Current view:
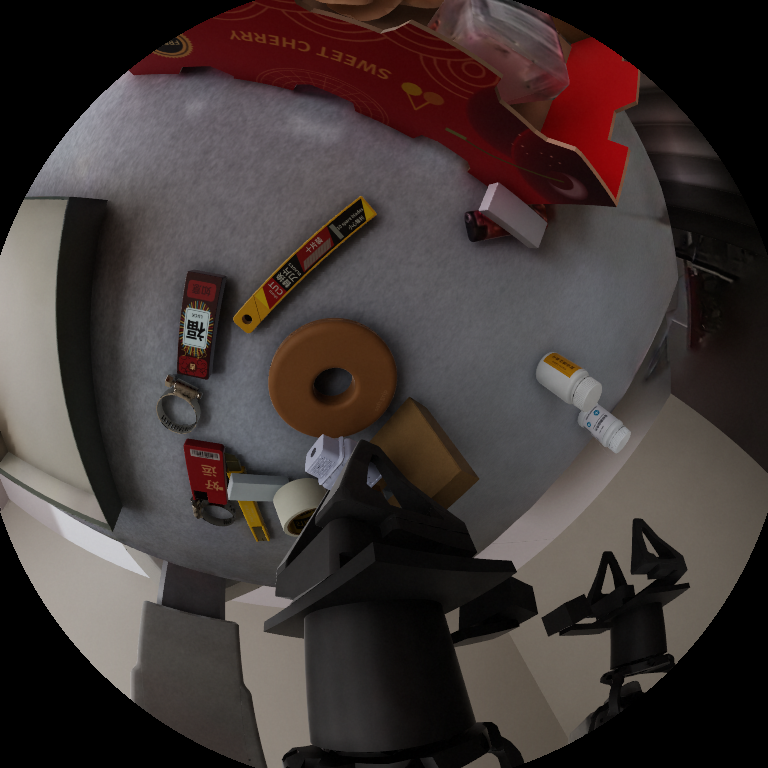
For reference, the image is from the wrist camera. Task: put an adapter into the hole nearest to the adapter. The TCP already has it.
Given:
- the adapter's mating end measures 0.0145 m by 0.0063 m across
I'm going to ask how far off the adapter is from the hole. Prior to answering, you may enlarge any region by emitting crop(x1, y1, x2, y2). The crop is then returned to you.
crop(290, 430, 420, 560)
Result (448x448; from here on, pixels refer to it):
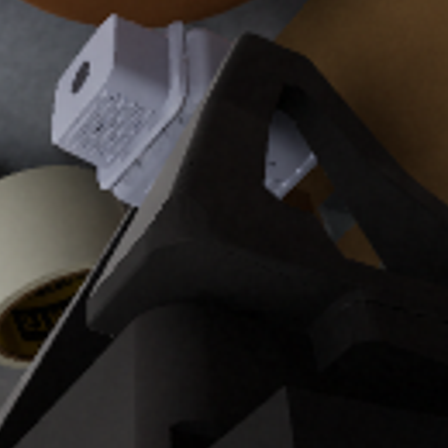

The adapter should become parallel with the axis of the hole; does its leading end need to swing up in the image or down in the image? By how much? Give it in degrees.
Up, 2°

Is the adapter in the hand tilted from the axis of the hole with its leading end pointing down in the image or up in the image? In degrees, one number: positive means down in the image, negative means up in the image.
2

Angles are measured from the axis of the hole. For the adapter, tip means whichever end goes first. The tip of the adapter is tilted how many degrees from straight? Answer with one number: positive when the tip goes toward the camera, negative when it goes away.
+6°

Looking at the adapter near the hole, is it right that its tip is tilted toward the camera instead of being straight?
Yes
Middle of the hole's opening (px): (356, 195)
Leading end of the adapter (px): (331, 187)
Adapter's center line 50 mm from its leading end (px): (103, 88)
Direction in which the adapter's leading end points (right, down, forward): [0.78, 0.49, 0.39]
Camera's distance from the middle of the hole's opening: 19.3 cm
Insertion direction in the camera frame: [0.73, 0.47, 0.50]
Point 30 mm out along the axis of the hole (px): (237, 151)
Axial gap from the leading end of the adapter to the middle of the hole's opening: 6.4 mm
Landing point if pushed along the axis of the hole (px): (354, 195)
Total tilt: 7°
